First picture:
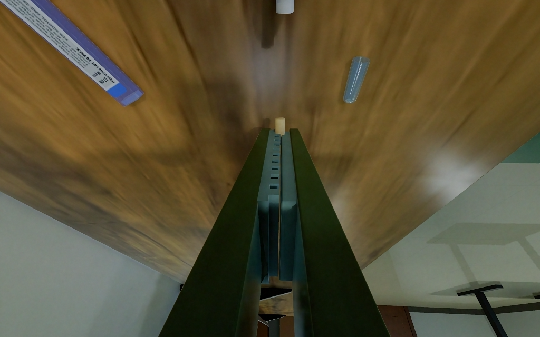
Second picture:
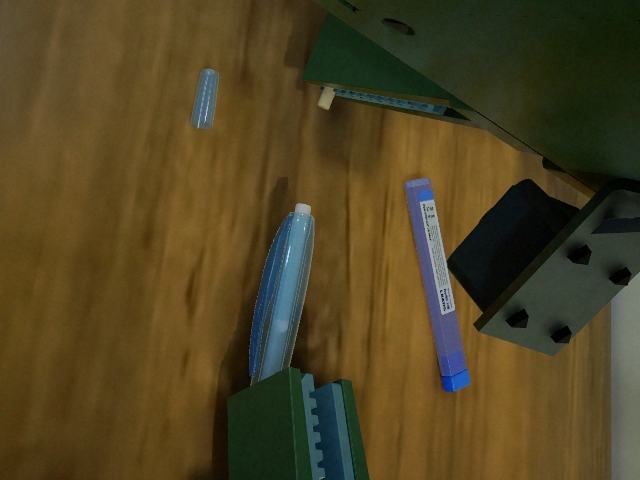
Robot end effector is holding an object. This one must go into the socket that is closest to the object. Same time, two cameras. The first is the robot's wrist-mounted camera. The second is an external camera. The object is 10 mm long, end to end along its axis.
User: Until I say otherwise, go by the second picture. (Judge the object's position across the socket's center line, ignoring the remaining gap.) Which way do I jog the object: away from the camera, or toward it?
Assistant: toward
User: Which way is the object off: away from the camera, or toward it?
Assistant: away
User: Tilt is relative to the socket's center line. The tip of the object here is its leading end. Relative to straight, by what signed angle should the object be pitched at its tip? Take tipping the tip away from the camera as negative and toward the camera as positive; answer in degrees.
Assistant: +14°
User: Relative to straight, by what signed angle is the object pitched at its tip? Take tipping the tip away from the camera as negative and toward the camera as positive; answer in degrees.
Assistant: -14°
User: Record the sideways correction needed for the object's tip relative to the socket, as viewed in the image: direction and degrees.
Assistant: Right, 11°
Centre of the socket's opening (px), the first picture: (284, 12)
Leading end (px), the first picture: (280, 118)
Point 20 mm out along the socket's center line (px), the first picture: (282, 92)
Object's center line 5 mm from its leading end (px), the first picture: (279, 132)
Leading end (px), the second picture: (322, 107)
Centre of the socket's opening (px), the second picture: (303, 205)
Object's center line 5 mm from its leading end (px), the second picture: (329, 91)
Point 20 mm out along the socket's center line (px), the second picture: (316, 137)
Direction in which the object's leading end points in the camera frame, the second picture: [-0.38, 0.93, 0.03]
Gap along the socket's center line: 29.7 mm
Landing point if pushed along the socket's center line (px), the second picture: (303, 206)
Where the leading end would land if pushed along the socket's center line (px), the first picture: (281, 11)
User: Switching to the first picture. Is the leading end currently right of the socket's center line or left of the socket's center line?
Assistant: Left
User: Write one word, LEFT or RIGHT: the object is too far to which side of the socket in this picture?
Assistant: LEFT
